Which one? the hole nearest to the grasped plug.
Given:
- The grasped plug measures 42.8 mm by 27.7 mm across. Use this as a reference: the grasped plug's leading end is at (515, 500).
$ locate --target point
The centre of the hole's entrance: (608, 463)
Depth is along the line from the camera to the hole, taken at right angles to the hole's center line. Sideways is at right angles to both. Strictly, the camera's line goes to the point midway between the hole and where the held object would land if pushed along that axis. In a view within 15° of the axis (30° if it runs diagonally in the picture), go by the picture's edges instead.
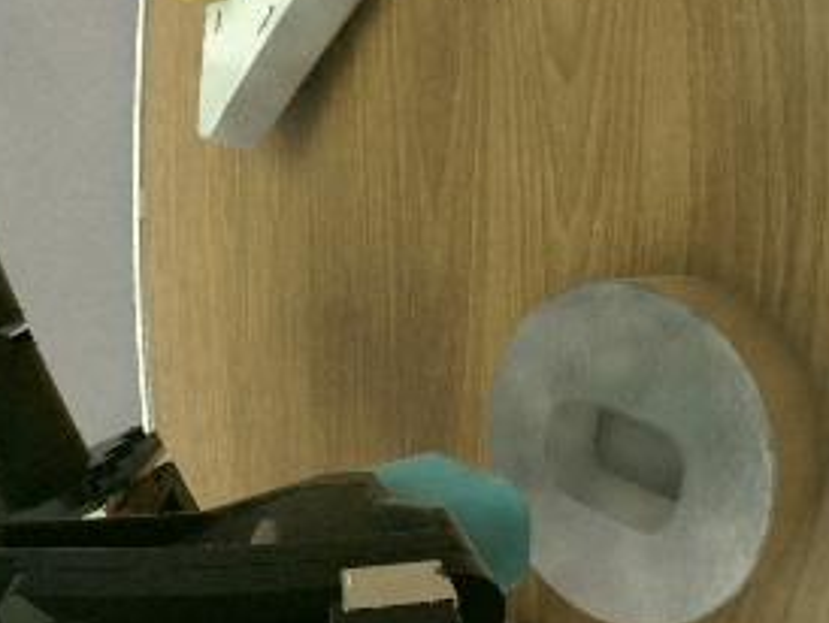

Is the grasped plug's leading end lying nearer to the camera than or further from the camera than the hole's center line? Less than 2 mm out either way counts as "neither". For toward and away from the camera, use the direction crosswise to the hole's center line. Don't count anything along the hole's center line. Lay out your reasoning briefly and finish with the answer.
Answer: Leading end at (515, 500), hole at (608, 463)
Gap along the axis ≈ 14.6 mm
Pushed straight in, it lands at (552, 487)
Its miss has a component of 60.6 px further from the camera
Scale that way ≈ 2.77 px/mm
Offset = 60.6 / 2.77 = 21.9 mm
Final answer: further

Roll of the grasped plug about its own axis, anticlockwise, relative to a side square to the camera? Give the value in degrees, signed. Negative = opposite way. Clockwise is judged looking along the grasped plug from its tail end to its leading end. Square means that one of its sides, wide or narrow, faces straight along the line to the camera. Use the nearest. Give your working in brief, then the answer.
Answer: Across its leading end, its midline runs from (515, 511) to (516, 489)
Square to the camera, that would run from (519, 512) to (511, 489)
So it's rolled about 32° clockwise
Final answer: -32

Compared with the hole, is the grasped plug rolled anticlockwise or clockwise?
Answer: anticlockwise

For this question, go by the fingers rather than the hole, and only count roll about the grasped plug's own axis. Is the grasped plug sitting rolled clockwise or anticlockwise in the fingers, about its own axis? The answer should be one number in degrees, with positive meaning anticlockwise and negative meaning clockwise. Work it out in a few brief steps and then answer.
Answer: Across its leading end, its midline runs from (515, 511) to (516, 489)
Square in the fingers, that would run from (515, 511) to (516, 490)
So it's rolled about 1° anticlockwise
Final answer: +1
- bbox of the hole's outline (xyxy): [544, 396, 683, 533]
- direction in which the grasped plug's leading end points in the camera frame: [0.82, -0.11, 0.56]
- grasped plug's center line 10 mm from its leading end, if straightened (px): (488, 511)
